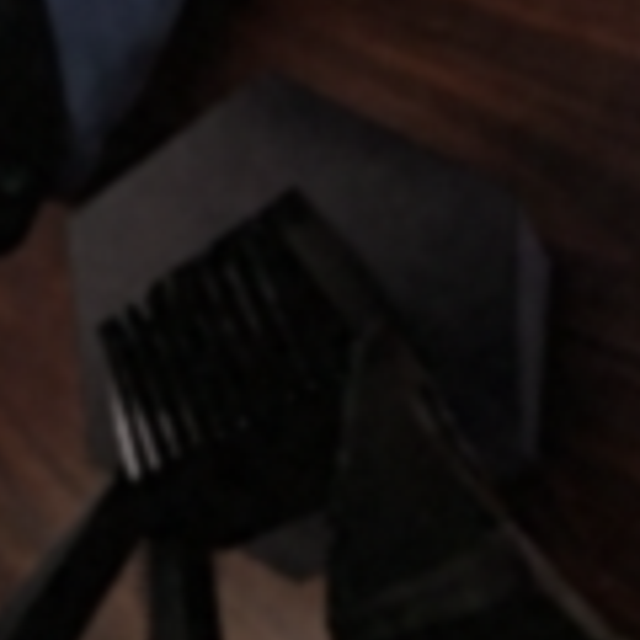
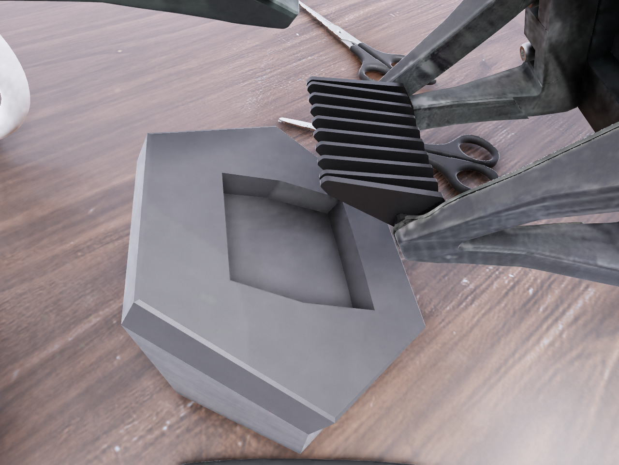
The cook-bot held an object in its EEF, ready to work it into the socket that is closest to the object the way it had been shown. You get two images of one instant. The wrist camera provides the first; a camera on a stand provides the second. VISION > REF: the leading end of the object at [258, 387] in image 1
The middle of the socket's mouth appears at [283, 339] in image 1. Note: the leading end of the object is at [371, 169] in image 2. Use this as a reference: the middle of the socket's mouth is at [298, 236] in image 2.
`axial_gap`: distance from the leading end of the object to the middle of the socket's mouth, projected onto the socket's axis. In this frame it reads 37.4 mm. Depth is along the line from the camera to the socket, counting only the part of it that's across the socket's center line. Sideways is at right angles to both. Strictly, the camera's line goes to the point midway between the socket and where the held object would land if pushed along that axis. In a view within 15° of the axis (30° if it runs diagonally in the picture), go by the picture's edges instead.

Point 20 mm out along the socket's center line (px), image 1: [261, 355]
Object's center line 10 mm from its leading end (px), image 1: [244, 407]
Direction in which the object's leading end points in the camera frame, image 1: [0.21, -0.31, 0.93]
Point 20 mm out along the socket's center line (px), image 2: [329, 204]
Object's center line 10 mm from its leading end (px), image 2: [395, 151]
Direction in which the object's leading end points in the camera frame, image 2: [-0.65, 0.46, 0.60]
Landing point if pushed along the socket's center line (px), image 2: [308, 235]
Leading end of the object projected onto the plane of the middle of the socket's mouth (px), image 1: [299, 351]
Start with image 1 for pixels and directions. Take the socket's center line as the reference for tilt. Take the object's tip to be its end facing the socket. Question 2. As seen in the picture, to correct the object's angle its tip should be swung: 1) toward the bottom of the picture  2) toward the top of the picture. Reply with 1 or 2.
1
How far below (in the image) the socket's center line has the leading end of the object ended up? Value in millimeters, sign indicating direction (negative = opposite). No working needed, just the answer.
2.8
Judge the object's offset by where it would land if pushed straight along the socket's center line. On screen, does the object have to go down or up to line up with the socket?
Up
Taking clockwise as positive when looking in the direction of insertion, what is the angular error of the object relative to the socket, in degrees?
2.7°
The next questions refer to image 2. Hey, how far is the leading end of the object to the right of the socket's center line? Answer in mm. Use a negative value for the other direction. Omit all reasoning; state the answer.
2.1
